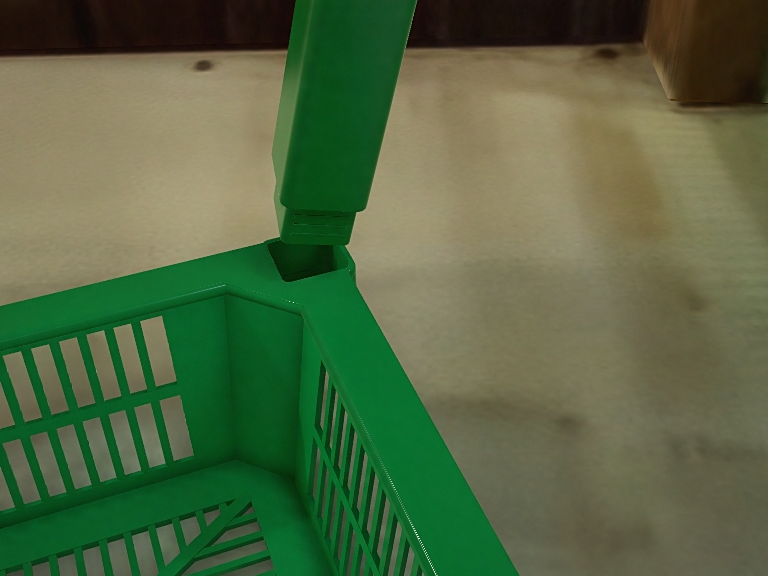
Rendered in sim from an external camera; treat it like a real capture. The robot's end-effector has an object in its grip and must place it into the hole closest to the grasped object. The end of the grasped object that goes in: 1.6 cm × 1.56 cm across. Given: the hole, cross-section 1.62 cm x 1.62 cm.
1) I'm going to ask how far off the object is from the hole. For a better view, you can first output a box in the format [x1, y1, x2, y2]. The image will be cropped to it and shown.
[110, 0, 520, 410]
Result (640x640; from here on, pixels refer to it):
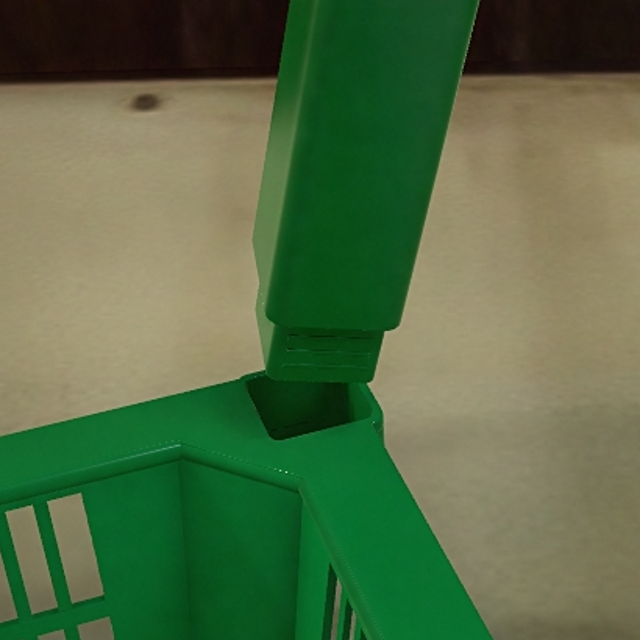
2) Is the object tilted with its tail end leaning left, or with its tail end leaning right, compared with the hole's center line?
Right
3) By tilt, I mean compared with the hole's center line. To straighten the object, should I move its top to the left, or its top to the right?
Top to the left
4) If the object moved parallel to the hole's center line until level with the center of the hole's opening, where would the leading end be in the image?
(320, 417)
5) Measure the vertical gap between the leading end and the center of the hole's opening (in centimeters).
1.30 cm
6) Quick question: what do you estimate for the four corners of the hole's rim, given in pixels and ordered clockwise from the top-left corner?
(242, 380), (342, 356), (376, 415), (272, 441)
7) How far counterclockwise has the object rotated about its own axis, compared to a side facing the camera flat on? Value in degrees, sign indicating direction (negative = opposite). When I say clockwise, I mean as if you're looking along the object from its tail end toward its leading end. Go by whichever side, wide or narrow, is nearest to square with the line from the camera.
15
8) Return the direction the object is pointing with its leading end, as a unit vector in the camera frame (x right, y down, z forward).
[-0.20, 0.72, 0.66]
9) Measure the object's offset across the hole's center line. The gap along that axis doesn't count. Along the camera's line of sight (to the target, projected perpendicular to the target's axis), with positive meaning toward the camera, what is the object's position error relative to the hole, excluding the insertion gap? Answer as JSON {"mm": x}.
{"mm": 5.2}
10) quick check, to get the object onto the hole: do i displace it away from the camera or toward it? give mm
away from the camera, 5.2 mm
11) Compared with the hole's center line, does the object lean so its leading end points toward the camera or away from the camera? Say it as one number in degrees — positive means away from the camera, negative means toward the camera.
4
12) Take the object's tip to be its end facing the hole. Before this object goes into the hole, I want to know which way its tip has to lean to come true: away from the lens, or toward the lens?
Toward the lens
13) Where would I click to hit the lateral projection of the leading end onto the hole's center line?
(301, 327)
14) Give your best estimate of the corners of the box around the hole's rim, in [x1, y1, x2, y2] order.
[242, 356, 376, 441]
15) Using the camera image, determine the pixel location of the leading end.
(314, 347)
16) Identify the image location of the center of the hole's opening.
(308, 397)
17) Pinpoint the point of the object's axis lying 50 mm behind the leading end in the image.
(376, 36)
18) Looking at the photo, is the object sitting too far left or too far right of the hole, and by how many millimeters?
Too far right, 1.5 mm
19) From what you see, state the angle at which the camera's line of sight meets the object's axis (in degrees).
51°
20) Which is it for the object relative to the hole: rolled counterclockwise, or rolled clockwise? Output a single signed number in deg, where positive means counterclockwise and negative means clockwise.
-10
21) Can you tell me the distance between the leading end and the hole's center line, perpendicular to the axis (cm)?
0.54 cm
